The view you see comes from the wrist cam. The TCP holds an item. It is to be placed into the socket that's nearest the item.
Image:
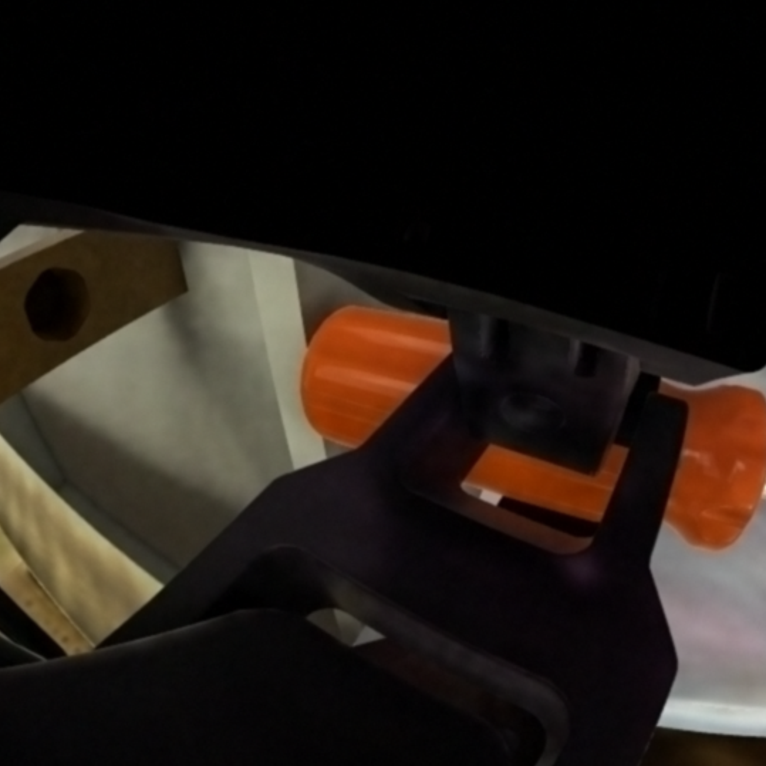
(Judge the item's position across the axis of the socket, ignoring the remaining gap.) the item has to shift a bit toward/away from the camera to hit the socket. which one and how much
toward, 2 mm
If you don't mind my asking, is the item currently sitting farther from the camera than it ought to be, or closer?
farther
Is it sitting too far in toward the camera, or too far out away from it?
Too far out away from it
